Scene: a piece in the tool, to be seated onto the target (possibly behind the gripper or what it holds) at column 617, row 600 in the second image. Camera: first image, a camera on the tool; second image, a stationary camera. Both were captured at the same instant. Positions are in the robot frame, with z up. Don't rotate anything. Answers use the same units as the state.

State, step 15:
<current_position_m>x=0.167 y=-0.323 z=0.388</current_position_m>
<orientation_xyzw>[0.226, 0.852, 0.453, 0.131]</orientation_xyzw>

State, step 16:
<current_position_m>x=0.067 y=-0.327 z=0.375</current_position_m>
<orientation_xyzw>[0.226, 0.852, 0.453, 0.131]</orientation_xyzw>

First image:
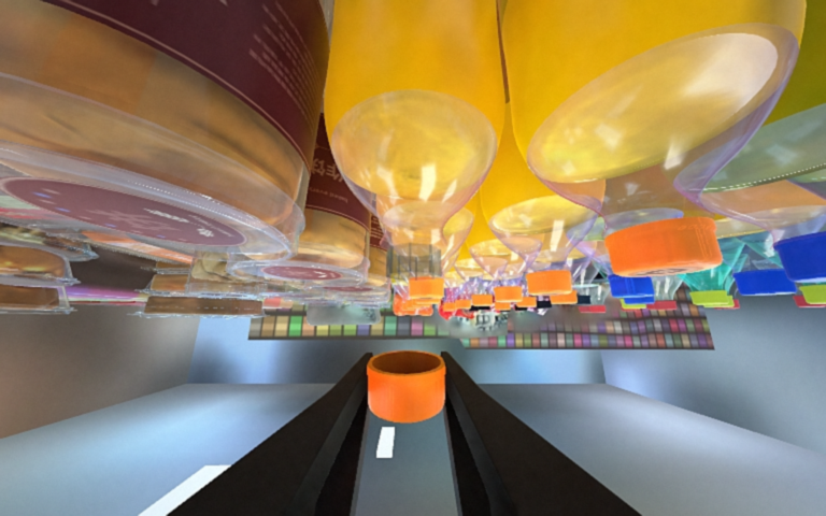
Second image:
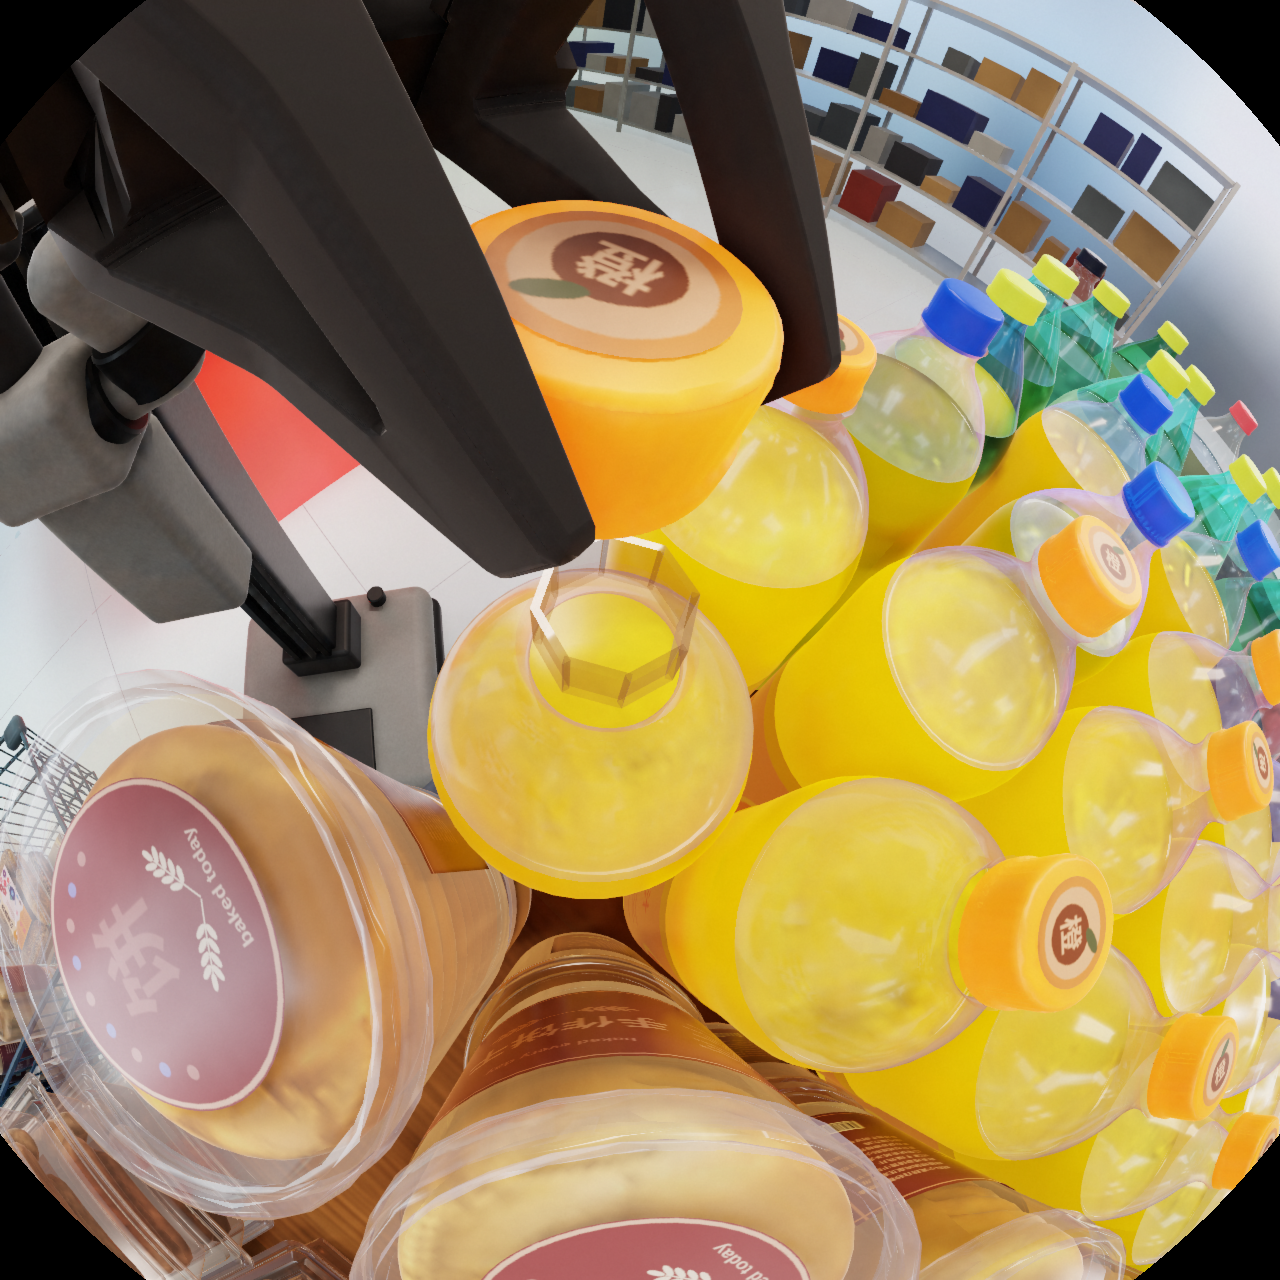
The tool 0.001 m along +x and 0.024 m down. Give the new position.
x=0.068 y=-0.327 z=0.351

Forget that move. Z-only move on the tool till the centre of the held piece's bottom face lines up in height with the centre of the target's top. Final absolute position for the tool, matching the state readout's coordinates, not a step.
x=0.067 y=-0.327 z=0.339

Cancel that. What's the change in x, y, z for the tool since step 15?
x=-0.100 y=-0.004 z=-0.013

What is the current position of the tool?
x=0.067 y=-0.327 z=0.375

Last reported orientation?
[0.226, 0.852, 0.453, 0.131]
